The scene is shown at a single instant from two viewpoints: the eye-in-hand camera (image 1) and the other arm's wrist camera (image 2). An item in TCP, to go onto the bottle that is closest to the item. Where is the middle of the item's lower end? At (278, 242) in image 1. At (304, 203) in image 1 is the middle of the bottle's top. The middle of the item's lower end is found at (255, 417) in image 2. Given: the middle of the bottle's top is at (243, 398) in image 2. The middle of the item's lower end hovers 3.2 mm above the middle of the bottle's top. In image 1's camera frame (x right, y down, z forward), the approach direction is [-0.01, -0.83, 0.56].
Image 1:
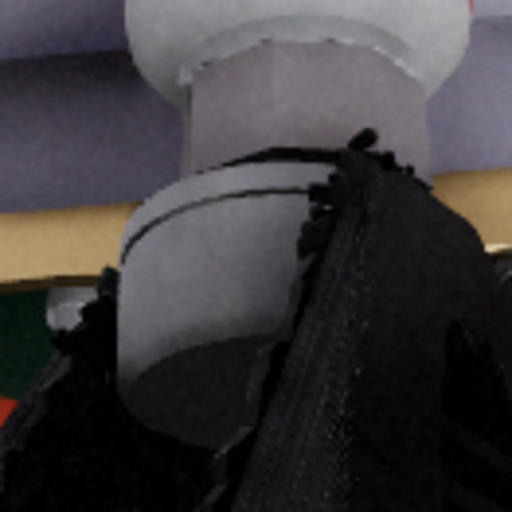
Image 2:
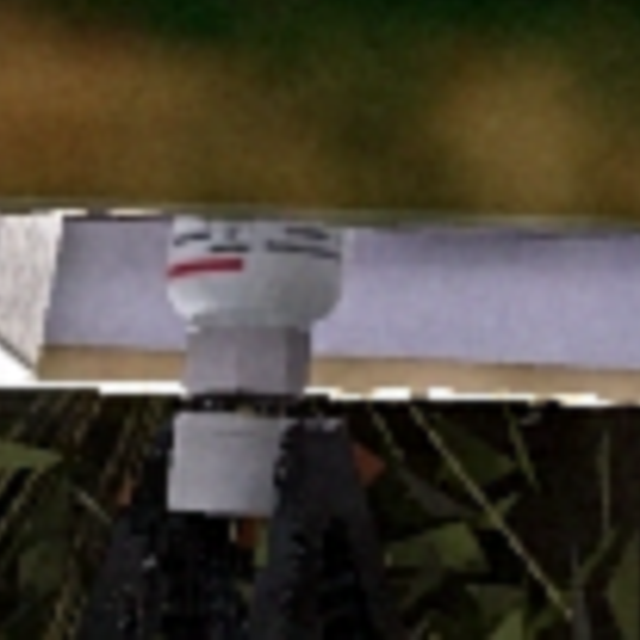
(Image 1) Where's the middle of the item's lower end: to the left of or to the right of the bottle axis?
Left
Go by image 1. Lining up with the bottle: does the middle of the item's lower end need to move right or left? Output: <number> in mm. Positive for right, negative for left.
2.6
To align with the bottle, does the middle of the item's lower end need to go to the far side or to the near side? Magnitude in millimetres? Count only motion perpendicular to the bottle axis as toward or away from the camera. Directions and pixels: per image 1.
Near side, 1.8 mm
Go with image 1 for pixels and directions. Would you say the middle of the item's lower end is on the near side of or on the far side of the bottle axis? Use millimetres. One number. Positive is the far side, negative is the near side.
1.8
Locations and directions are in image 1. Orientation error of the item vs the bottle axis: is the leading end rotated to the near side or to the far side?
Far side
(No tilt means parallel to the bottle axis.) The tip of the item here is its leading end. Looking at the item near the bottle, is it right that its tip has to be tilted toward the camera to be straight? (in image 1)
Yes
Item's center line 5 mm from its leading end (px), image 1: (280, 290)
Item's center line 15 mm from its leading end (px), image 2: (243, 509)
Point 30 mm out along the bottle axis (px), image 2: (222, 585)
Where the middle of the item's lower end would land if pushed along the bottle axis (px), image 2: (257, 397)
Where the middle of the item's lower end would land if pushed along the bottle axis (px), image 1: (277, 211)
